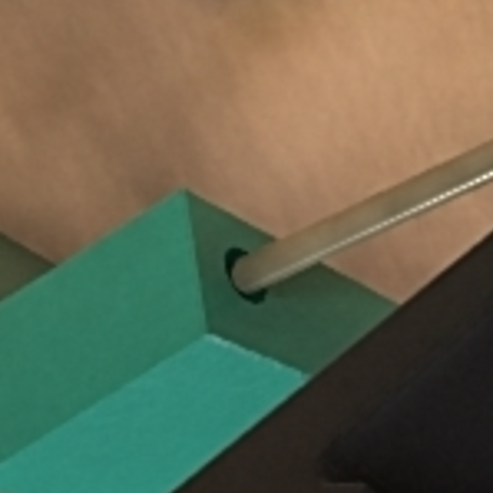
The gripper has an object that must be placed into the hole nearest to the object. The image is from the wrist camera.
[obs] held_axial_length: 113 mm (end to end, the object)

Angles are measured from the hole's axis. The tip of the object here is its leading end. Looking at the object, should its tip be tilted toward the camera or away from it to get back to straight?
toward
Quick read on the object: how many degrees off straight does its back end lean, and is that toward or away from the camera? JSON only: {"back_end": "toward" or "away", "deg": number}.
{"back_end": "toward", "deg": 10}
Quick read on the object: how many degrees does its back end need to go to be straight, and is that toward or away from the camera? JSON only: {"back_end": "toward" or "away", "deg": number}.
{"back_end": "away", "deg": 10}
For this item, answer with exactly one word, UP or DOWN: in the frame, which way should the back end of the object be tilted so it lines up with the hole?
UP
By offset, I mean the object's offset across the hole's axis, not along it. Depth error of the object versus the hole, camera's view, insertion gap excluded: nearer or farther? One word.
nearer
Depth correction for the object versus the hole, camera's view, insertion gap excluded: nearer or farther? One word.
farther
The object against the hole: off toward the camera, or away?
toward the camera
